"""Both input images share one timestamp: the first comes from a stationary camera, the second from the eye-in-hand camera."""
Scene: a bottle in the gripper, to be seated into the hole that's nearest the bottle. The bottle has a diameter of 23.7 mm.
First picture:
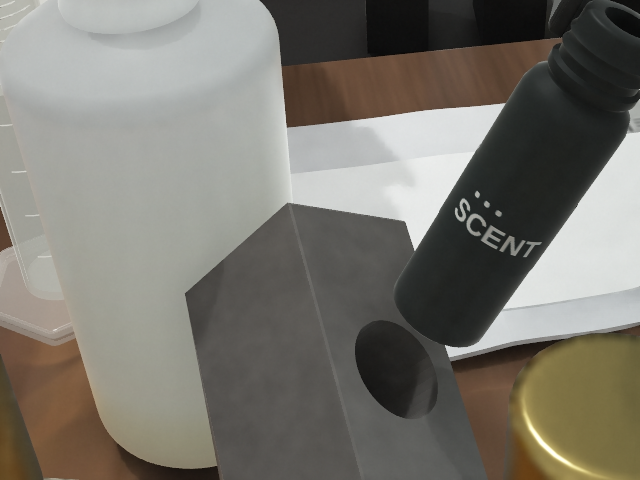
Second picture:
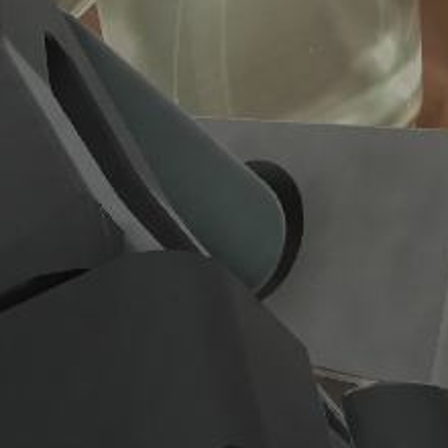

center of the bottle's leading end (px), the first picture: (436, 313)
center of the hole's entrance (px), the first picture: (397, 368)
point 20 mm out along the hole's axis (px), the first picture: (454, 331)
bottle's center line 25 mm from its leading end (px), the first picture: (487, 236)
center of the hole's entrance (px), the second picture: (246, 232)
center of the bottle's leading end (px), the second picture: (221, 242)
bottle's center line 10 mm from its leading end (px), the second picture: (193, 221)
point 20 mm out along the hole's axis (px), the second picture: (162, 204)
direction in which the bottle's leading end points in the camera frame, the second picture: [0.52, 0.45, 0.73]
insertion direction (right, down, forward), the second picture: [0.76, 0.31, 0.57]
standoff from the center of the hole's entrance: 13.3 mm
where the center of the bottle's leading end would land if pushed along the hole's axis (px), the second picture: (277, 260)
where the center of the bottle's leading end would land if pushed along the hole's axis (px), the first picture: (399, 337)
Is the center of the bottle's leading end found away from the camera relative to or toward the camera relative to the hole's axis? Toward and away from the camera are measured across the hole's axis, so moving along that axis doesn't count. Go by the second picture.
toward
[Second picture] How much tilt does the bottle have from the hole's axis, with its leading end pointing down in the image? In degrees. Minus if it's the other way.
11
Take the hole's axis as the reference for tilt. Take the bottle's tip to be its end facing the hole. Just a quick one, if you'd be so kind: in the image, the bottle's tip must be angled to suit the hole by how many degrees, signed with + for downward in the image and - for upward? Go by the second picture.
-11°
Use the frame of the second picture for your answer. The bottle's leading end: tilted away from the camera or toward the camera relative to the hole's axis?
away
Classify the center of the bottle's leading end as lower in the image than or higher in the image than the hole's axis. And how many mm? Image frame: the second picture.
lower, 2.8 mm
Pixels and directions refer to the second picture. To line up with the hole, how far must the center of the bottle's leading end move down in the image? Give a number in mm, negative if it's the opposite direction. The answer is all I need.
-2.8
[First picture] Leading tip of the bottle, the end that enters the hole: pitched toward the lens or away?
Away
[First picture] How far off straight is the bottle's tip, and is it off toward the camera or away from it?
2°, away from the camera
